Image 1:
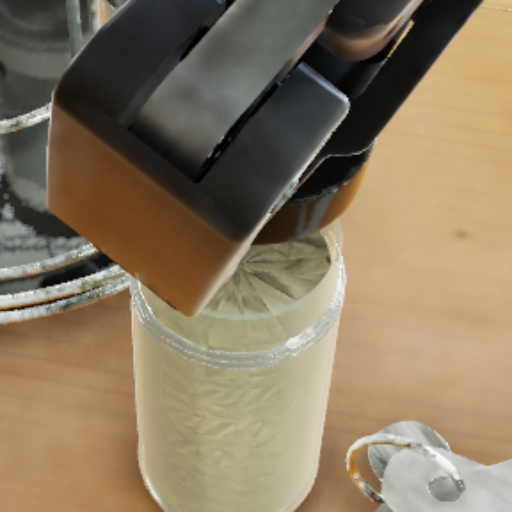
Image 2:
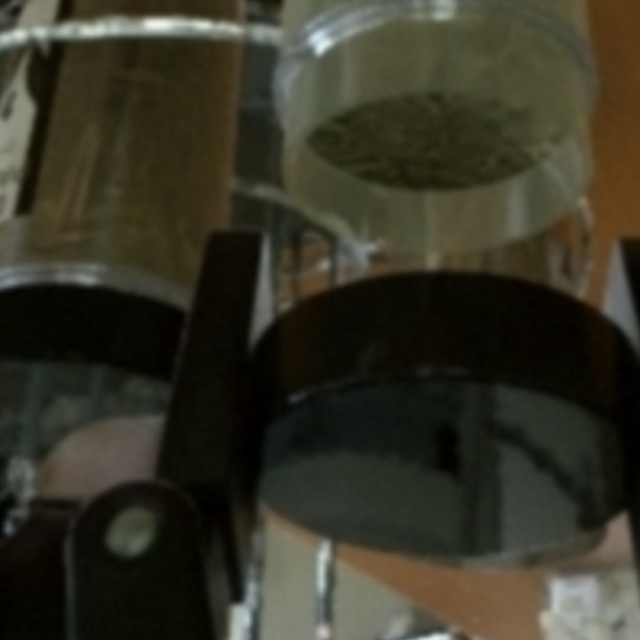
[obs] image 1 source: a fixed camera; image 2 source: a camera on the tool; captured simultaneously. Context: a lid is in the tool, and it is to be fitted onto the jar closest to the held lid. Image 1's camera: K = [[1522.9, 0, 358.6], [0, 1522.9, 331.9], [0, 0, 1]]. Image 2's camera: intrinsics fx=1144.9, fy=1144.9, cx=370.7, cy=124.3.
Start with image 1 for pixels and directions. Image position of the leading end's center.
(243, 141)
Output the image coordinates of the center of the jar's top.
(240, 235)
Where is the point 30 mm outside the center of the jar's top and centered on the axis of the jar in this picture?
(245, 132)
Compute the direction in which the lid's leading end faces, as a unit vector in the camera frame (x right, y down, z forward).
[-0.21, 0.51, 0.83]
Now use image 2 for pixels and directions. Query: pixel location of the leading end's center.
(442, 379)
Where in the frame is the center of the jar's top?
(436, 178)
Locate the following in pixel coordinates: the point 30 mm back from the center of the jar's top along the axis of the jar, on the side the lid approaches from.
(441, 399)
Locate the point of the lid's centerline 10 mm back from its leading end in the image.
(443, 460)
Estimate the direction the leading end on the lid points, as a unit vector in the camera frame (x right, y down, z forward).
[0.04, -0.74, 0.67]
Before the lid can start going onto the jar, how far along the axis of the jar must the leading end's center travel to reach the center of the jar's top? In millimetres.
27.6 mm
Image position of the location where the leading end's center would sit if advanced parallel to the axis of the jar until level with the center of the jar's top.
(438, 179)
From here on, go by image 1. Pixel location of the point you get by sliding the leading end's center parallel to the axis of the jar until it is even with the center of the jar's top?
(239, 235)
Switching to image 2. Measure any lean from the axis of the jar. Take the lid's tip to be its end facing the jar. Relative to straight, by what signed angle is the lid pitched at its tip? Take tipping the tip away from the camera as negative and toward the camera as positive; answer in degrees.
-7°
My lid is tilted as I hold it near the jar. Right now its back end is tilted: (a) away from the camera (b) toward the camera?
b
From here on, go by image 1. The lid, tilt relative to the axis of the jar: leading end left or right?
Left
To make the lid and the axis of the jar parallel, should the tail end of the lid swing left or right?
Left
